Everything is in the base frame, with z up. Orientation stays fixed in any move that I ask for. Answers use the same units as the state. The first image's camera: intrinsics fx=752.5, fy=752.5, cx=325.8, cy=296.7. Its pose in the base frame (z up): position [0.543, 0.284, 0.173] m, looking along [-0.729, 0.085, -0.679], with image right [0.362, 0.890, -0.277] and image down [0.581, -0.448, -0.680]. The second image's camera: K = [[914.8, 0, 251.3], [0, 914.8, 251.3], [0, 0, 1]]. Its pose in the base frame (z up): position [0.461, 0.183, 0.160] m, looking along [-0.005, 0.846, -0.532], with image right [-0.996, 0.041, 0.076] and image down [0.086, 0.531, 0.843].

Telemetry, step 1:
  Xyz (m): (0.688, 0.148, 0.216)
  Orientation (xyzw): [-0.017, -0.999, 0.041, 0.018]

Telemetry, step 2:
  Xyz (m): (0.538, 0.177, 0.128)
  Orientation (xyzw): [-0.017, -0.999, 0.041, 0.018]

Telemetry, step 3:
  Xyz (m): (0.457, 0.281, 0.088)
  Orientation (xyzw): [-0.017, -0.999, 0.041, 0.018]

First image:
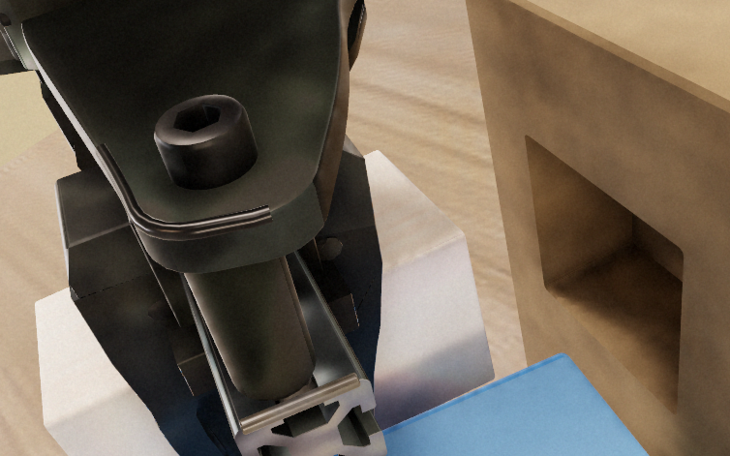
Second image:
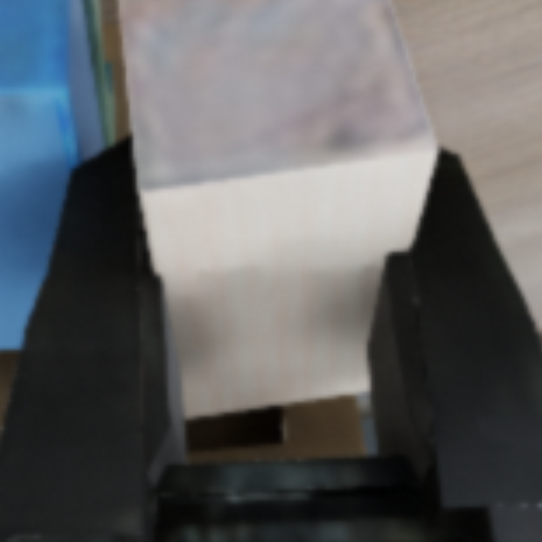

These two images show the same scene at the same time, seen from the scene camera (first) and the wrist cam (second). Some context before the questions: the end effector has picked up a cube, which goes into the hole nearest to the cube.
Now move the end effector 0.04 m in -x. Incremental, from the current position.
(-0.040, 0.000, 0.000)
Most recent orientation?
[-0.017, -0.999, 0.041, 0.018]
